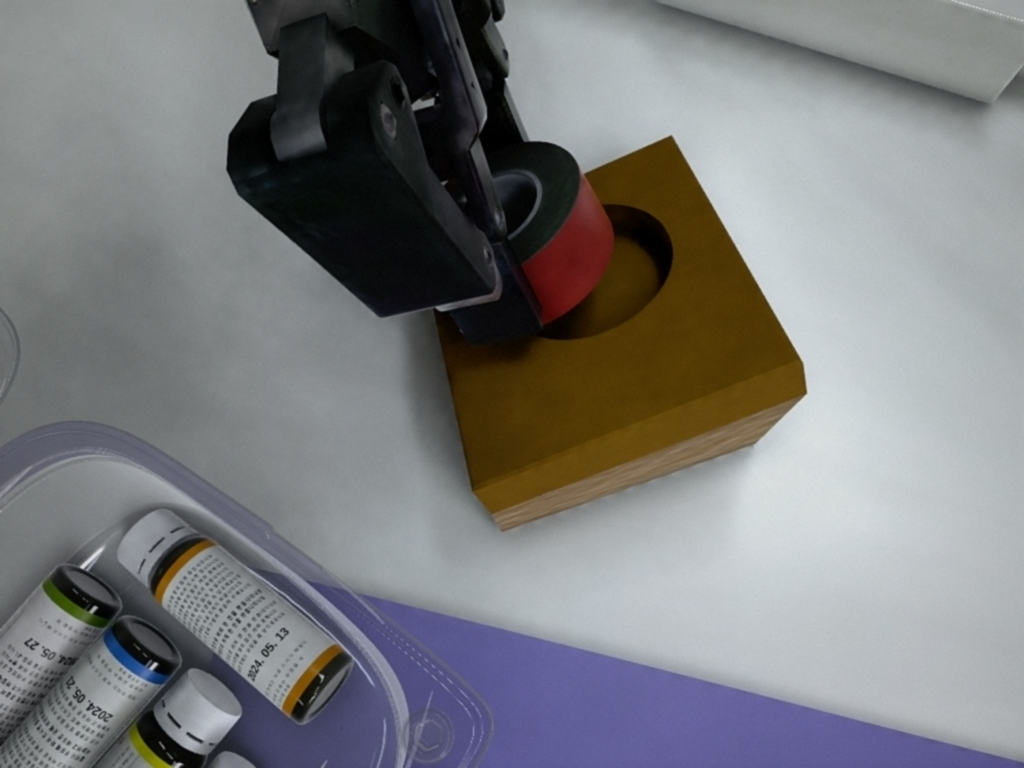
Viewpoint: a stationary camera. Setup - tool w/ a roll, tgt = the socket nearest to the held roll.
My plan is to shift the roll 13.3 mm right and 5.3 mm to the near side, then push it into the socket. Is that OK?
No. Tilt the roll's back end 6° right, pivoting on its leading end. Then make that move, and slide it straight in.
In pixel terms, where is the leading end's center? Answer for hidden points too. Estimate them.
(533, 263)
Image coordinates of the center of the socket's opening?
(584, 268)
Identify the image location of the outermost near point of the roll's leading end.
(557, 321)
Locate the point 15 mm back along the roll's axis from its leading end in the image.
(511, 231)
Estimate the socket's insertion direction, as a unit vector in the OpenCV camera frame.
[0.34, 0.54, 0.77]
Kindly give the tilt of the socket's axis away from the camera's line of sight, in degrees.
44°
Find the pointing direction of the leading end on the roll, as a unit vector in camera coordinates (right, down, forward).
[0.45, 0.51, 0.73]
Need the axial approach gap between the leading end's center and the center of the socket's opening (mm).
5.6 mm
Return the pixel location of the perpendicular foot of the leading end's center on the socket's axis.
(578, 256)
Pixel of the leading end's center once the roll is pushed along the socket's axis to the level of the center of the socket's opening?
(539, 275)
